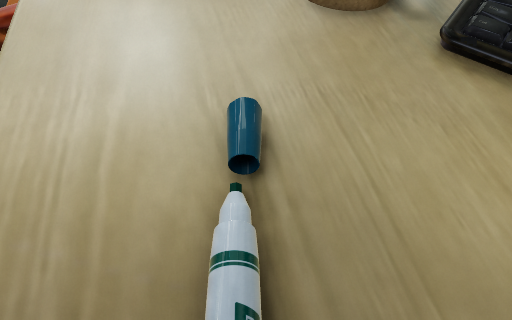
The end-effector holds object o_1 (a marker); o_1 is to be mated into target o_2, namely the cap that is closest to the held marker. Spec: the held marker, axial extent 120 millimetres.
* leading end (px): (234, 182)
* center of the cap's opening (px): (243, 164)
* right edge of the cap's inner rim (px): (258, 164)
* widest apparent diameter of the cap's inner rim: 30 px
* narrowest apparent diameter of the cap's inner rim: 20 px
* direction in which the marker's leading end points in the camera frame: [-0.02, -0.72, 0.69]
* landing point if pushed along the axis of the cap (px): (235, 164)
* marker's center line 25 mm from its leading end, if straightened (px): (233, 235)
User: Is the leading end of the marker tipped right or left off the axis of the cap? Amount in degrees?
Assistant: 0 degrees
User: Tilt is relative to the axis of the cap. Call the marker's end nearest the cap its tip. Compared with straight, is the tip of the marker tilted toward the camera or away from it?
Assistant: The tip is tilted 2° away from the camera.
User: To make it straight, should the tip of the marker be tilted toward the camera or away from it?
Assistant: The tip should be tilted 2° toward the camera.
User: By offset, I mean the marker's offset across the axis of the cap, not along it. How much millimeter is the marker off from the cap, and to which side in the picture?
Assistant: 3.8 mm to the left
